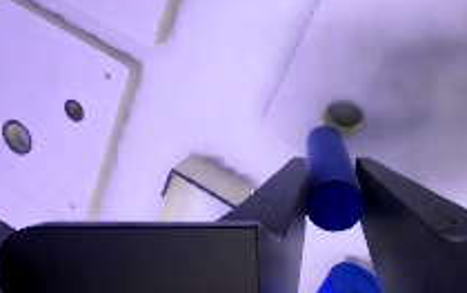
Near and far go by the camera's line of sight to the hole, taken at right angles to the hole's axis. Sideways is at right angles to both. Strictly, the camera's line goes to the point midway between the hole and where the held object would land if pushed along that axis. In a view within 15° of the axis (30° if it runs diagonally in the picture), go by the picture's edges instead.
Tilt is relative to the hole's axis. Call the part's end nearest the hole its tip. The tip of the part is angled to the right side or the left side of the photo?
It is angled to the left side.

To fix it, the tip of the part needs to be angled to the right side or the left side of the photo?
It needs to be angled to the right side.

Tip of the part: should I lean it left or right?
Right.

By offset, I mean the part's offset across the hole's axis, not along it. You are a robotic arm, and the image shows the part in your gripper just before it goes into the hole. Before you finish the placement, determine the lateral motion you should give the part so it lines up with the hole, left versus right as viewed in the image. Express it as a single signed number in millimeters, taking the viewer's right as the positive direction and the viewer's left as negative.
+2.6 mm

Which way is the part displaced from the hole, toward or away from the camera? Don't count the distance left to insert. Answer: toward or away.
away

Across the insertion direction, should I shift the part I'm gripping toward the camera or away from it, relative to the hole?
I should shift it toward the camera.

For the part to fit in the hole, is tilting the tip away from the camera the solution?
No
